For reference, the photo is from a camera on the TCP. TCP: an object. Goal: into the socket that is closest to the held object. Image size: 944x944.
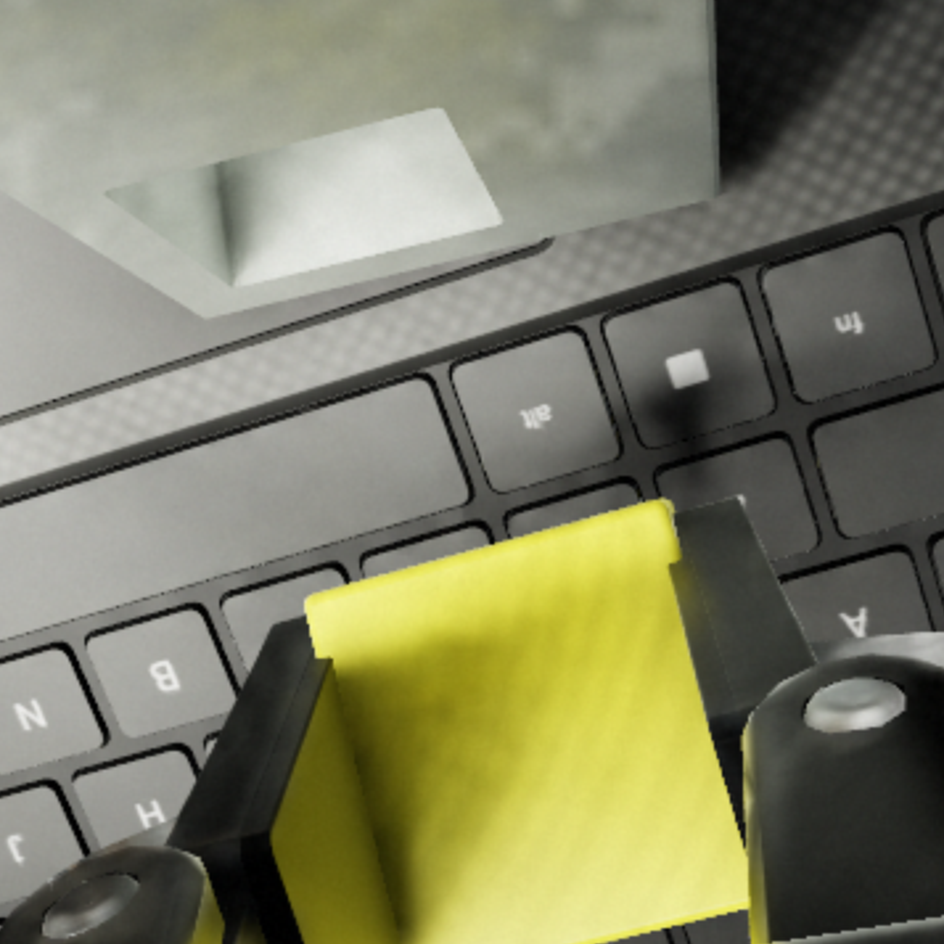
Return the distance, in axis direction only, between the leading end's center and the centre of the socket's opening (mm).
33.5 mm
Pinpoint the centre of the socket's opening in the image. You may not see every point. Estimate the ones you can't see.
(323, 209)
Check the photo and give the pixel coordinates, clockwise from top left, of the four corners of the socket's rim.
(99, 191), (441, 105), (504, 223), (232, 288)
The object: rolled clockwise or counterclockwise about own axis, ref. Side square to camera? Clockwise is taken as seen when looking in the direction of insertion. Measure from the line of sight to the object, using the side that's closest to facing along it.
Counterclockwise
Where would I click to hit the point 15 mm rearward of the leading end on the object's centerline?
(552, 715)
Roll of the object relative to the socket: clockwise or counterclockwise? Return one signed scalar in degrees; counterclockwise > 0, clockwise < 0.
0
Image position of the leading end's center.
(505, 541)
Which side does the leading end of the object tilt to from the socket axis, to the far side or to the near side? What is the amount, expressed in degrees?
Near side, 6°
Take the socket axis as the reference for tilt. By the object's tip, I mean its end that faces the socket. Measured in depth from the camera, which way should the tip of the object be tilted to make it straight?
Away from the camera
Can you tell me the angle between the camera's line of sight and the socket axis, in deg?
69°
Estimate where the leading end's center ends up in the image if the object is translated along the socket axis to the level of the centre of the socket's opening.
(439, 188)
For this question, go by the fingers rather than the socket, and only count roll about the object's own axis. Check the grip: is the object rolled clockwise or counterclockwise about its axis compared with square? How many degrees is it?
Counterclockwise, 1°
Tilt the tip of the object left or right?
Right
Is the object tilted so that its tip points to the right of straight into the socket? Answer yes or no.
no
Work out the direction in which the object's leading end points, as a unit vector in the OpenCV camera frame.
[-0.26, -0.94, 0.20]
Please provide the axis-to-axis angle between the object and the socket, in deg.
7°
